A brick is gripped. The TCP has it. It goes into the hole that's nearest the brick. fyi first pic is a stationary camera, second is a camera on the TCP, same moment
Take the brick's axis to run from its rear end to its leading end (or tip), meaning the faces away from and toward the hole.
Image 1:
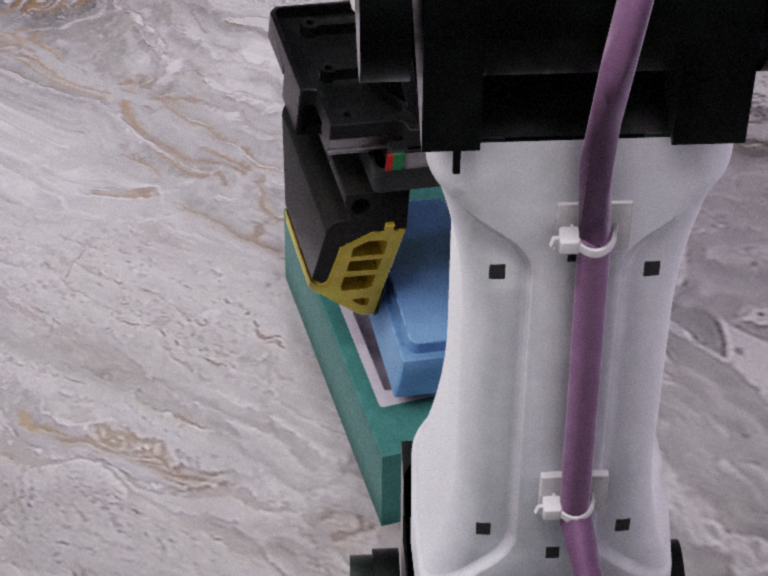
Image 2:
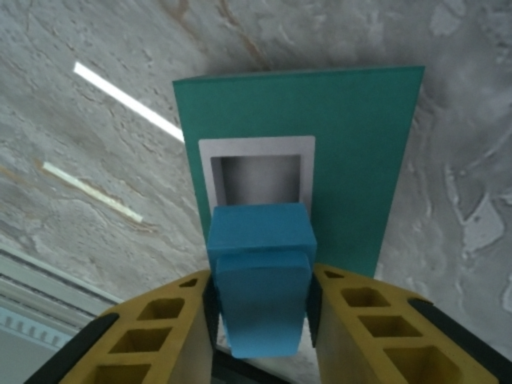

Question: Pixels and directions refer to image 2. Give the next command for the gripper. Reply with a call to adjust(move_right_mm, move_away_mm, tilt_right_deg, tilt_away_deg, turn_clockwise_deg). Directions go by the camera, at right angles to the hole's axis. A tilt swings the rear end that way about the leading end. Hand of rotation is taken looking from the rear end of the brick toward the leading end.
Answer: adjust(-1.4, -11.4, -7, -7, -2)
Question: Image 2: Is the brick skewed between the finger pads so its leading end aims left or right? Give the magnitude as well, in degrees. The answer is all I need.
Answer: 0°
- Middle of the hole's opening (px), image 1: [406, 310]
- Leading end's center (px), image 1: [416, 316]
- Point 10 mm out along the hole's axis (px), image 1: [406, 289]
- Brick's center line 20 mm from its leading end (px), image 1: [425, 277]
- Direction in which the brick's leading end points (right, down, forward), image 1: [-0.14, 0.63, 0.76]
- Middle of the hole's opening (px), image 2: [260, 229]
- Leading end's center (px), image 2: [260, 263]
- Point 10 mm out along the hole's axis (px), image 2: [259, 244]
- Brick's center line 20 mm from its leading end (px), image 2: [263, 309]
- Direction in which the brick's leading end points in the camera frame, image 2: [-0.03, -0.58, 0.81]
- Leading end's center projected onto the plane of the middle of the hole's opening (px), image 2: [262, 249]
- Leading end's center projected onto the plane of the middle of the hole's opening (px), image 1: [416, 334]
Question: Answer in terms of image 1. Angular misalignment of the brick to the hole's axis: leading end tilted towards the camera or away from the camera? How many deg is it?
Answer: Away, 5°
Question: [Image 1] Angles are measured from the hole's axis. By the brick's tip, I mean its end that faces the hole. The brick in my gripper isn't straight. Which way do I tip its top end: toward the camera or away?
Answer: Away from the camera.
